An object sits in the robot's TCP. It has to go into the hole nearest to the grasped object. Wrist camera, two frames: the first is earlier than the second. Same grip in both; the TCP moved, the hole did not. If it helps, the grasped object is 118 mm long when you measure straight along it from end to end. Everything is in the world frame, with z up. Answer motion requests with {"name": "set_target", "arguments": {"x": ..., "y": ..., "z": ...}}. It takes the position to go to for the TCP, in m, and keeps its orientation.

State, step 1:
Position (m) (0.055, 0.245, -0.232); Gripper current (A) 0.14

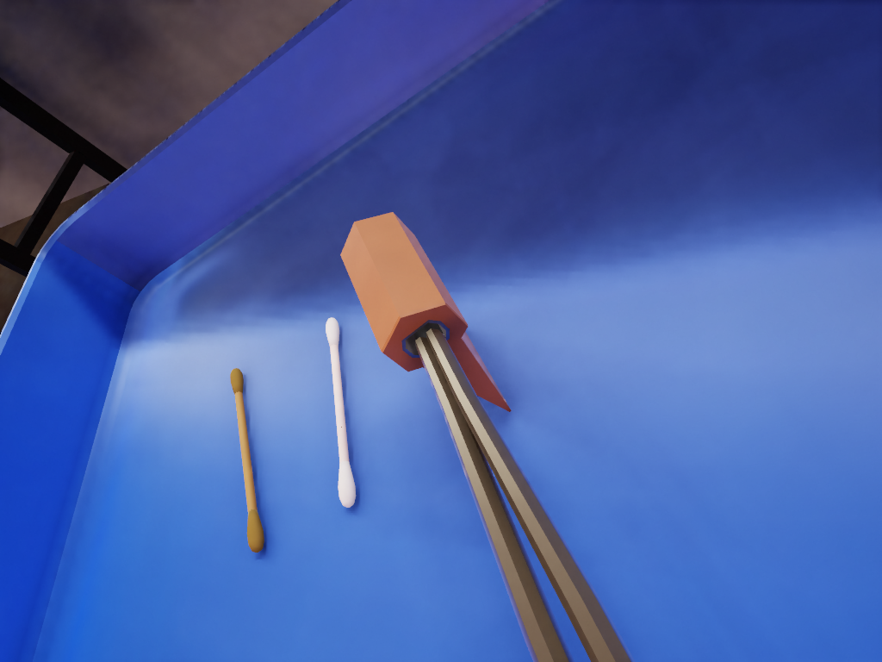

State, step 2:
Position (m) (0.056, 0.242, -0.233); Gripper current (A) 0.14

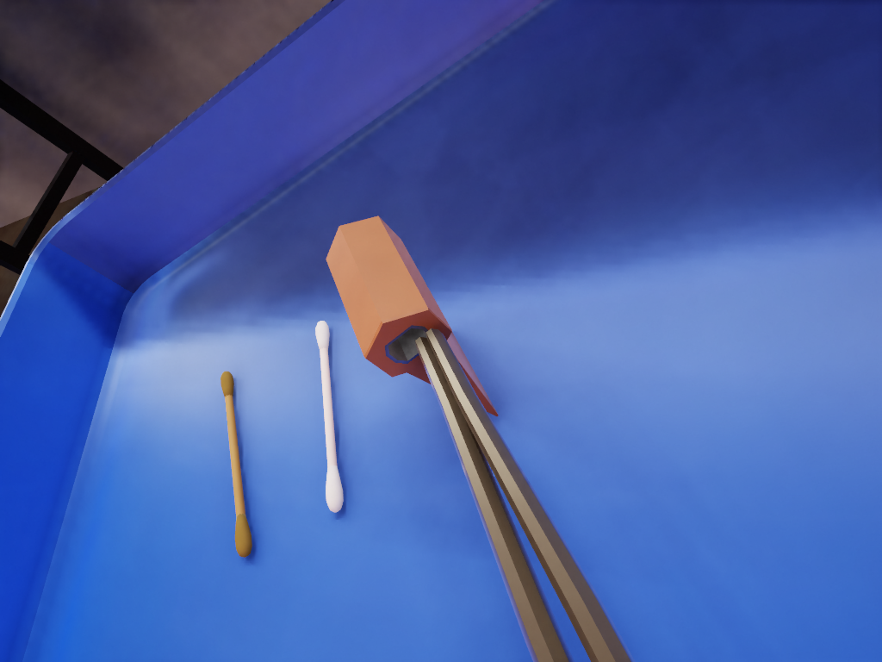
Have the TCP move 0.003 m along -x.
{"name": "set_target", "arguments": {"x": 0.053, "y": 0.242, "z": -0.233}}
